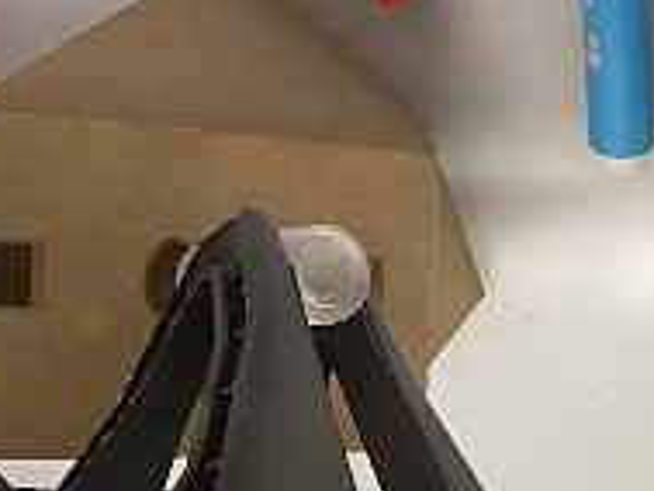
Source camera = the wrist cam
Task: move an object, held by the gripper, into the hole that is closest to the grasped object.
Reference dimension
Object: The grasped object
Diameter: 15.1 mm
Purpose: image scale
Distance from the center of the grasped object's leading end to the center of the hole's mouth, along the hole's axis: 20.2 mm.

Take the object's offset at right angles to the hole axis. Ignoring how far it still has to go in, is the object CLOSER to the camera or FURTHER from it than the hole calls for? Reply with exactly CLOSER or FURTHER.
CLOSER
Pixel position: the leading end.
x=213, y=282
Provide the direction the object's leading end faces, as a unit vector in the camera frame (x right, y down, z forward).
[-0.54, 0.05, 0.84]
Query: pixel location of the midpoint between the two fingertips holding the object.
x=279, y=259
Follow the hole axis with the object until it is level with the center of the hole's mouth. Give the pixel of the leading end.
x=182, y=281
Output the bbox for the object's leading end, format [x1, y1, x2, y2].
[175, 240, 249, 324]
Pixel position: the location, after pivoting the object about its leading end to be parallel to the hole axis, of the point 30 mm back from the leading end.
x=273, y=284
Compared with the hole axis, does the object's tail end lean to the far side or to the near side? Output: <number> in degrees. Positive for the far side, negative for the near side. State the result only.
10.7
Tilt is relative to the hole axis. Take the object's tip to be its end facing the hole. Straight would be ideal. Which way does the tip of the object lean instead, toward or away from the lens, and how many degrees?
Toward the lens, 10.7°
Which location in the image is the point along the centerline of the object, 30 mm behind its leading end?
x=306, y=276
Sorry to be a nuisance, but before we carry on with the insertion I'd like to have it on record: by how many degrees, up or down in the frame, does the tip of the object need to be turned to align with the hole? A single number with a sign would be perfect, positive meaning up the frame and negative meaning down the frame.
+2.8°
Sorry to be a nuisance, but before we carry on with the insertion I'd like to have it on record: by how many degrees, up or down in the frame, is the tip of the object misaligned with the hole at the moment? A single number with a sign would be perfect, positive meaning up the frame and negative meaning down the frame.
-2.8°
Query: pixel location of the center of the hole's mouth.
x=190, y=281
